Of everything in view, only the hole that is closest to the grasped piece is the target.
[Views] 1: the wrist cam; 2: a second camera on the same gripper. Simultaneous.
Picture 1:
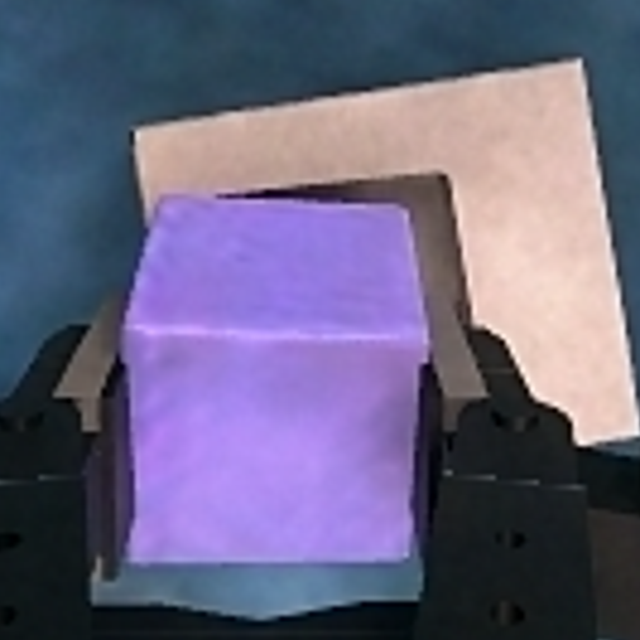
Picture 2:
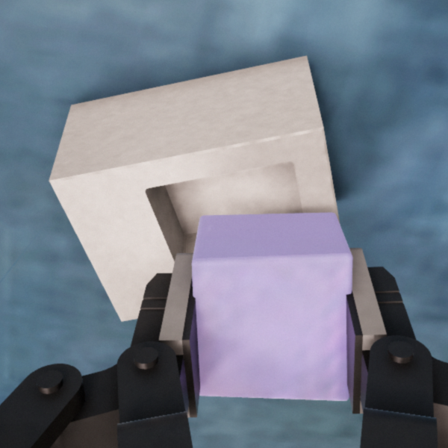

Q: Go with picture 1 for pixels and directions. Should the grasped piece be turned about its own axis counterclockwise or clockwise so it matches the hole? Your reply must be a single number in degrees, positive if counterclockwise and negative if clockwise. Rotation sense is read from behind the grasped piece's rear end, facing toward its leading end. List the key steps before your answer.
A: Across its leading end, its midline runs from (157, 296) to (403, 299)
Matched to the hole, that would run from (159, 315) to (402, 280)
So it's rolled about 10° clockwise
Final answer: 10
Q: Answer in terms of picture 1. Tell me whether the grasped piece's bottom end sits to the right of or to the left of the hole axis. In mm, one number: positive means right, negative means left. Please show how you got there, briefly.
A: Leading end at (281, 298), hole at (342, 301)
Gap along the axis ≈ 17.3 mm
Pushed straight in, it lands at (287, 285)
Its miss has a component of 55.4 px left
Scale that way ≈ 5.86 px/mm
Offset = 55.4 / 5.86 = 9.5 mm
Final answer: -9.5
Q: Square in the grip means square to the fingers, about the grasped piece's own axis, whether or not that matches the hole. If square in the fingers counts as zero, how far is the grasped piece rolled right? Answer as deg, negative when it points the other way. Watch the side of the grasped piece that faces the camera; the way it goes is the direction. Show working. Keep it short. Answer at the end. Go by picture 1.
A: Across its leading end, its midline runs from (157, 296) to (403, 299)
Square in the fingers, that would run from (157, 297) to (403, 298)
So it's rolled about 0°
Final answer: 0
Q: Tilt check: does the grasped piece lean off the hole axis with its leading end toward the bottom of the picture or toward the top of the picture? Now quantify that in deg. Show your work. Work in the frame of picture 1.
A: Leading end at (281, 298)
30 mm back along its center line: (276, 429)
If it were straight, that would be at (266, 326)
The difference has a component of 107.4 px toward the bottom of the picture
At about 7.98 px/mm, that's 107.4 / 7.98 = 13.5 mm
Its rear end leans asin(13.5 / 30) = 27° that way, so its leading end points toward the top of the picture
Final answer: 27 deg up
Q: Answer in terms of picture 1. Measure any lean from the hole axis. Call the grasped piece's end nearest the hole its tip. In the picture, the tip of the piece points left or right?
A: left
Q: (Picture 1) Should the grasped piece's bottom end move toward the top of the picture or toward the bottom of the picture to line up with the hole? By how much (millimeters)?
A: 2.7 mm down
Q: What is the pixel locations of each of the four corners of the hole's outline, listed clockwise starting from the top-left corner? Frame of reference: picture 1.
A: (199, 199), (449, 160), (487, 406), (234, 446)
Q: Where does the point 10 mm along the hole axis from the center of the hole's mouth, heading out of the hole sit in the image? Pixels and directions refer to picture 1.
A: (342, 309)
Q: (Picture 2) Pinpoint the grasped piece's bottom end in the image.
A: (269, 274)
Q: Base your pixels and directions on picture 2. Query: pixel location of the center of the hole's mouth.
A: (233, 227)
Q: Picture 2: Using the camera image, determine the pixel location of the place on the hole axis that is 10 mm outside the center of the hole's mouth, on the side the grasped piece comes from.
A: (234, 251)
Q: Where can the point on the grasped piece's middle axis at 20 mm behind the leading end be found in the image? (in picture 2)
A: (270, 302)
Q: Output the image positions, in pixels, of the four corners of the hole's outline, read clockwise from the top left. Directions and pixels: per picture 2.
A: (144, 189), (292, 160), (314, 261), (182, 284)
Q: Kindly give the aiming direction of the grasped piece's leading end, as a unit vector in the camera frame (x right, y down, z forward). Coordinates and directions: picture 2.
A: [0.04, -0.20, 0.98]
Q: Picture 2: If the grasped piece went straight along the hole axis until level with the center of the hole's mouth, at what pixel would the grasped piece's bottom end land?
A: (265, 231)
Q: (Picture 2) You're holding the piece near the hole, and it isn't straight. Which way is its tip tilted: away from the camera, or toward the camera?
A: away
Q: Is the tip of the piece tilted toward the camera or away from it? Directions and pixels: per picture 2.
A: away
